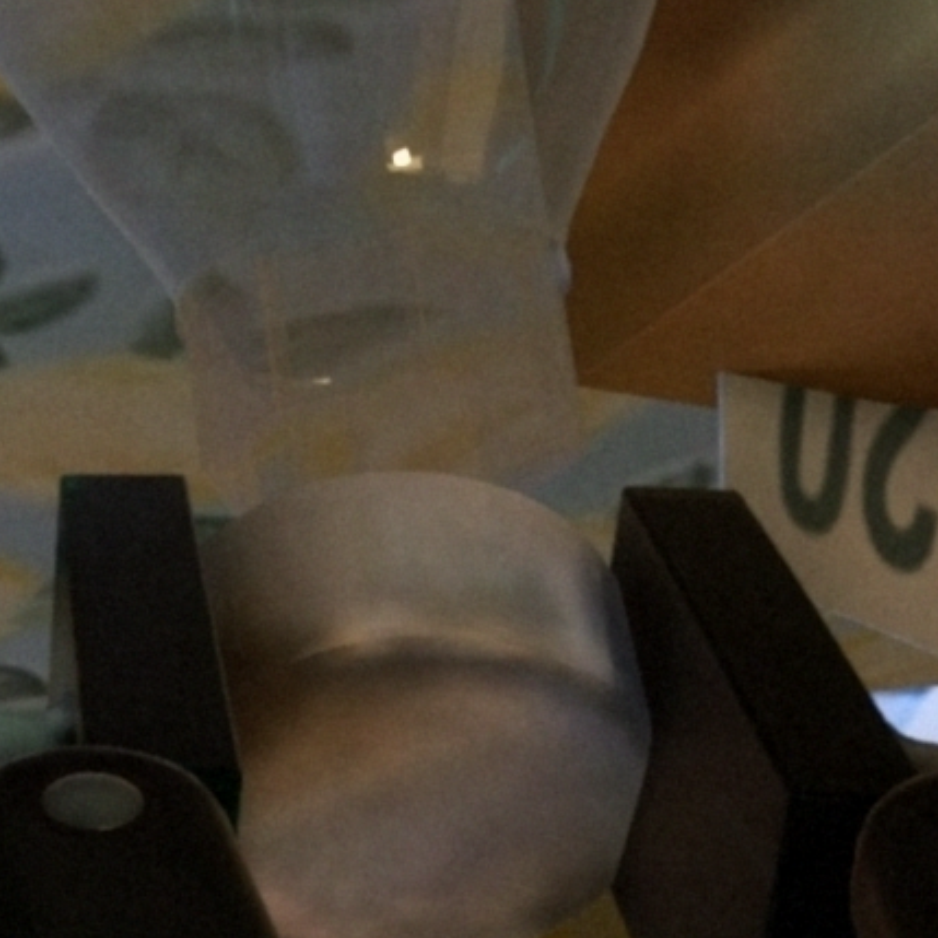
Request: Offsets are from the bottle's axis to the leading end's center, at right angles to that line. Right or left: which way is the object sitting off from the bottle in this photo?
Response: left
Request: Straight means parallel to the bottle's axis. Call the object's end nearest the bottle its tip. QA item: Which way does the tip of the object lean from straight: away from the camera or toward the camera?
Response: The tip leans 26° away from the camera.
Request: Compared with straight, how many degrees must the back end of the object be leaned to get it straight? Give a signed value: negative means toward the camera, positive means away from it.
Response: +26°
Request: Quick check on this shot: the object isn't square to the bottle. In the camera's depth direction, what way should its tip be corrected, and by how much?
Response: Toward the camera, 26°
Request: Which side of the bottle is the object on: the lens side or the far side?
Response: the far side
